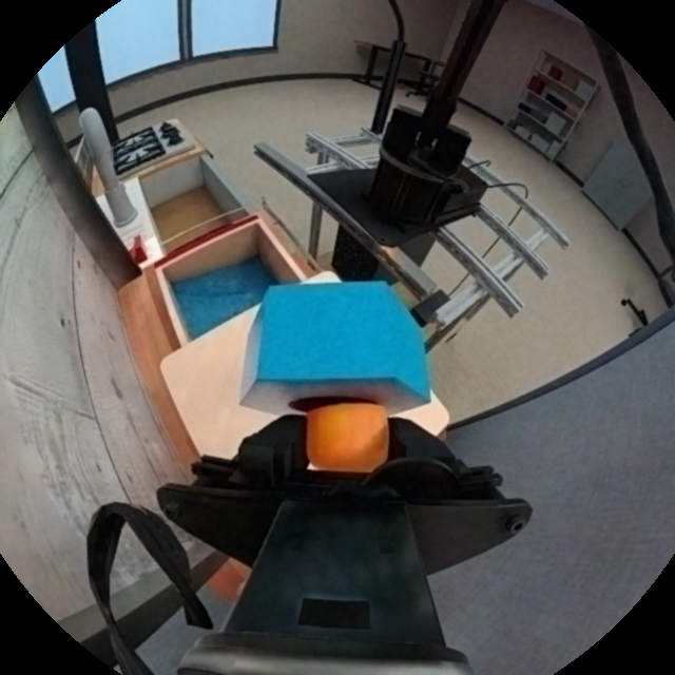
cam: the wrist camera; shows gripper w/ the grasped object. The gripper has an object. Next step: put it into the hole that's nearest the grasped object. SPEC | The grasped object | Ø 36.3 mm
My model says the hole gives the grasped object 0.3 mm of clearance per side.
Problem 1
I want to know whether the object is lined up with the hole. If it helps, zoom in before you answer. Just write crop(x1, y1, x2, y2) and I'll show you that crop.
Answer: crop(240, 360, 420, 540)
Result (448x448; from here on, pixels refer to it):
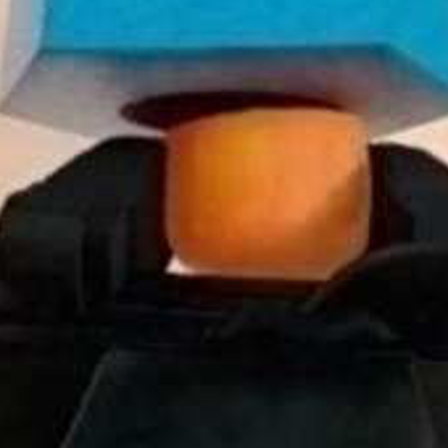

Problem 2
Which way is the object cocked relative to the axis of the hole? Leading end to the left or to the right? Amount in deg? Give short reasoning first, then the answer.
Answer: Leading end at [262, 123]
20 mm back along its center line: [270, 233]
If it were straight, that would be at [264, 233]
The difference has a component of 6.8 px to the right
At about 5.81 px/mm, that's 6.8 / 5.81 = 1.2 mm
Its back end leans asin(1.2 / 20) = 3° that way, so its leading end points to the left
So: Left, 3 deg

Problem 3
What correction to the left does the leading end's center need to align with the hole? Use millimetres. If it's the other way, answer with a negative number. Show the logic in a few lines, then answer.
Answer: Leading end at [262, 123], hole at [231, 117]
Gap along the axis ≈ 1.5 mm
Pushed straight in, it lands at [262, 115]
Its miss has a component of 31.7 px to the right
Scale that way ≈ 5.53 px/mm
Offset = 31.7 / 5.53 = 5.7 mm
So: 5.7

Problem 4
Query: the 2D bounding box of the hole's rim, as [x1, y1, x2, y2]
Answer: [129, 93, 332, 136]

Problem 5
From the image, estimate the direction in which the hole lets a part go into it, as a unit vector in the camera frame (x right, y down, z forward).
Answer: [0.00, -0.89, 0.45]

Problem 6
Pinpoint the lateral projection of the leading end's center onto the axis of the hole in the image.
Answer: [231, 126]

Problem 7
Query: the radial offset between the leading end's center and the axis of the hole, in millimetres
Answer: 6.1 mm
